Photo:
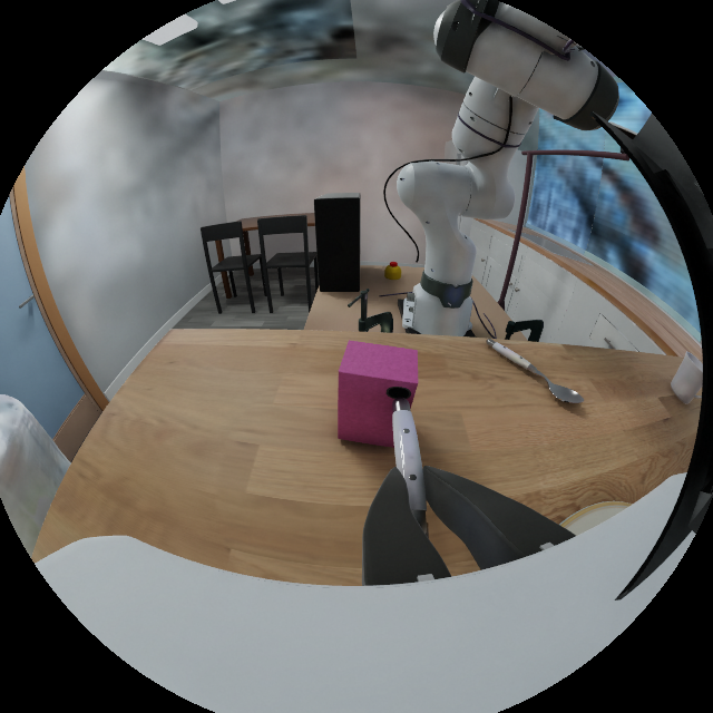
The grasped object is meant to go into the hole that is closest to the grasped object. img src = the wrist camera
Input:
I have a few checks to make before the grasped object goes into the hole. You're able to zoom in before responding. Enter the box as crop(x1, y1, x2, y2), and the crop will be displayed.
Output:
crop(340, 370, 460, 490)
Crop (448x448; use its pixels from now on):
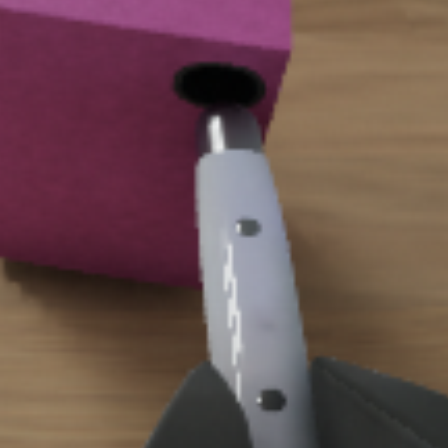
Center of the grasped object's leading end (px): [223, 106]
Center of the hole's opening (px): [219, 86]
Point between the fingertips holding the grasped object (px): [261, 414]
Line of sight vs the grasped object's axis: 46°
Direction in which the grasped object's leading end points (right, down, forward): [0.01, -0.59, 0.81]
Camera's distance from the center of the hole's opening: 18.9 cm
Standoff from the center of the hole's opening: 0.7 mm
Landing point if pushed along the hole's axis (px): [223, 104]
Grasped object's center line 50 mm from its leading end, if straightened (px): [206, 329]
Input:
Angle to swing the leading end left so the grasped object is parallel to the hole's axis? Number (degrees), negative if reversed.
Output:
-9
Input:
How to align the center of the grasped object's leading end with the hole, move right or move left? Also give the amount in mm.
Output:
Left, 1.0 mm
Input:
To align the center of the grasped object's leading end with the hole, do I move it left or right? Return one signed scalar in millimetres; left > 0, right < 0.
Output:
1.0
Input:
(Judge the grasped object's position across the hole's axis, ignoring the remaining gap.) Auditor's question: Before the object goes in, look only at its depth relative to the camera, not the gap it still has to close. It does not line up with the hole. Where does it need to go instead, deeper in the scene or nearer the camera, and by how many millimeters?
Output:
Nearer the camera, 4.7 mm
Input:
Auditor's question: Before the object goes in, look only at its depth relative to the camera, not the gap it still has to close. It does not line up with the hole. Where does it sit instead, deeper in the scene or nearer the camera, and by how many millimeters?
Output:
Deeper in the scene, 4.7 mm
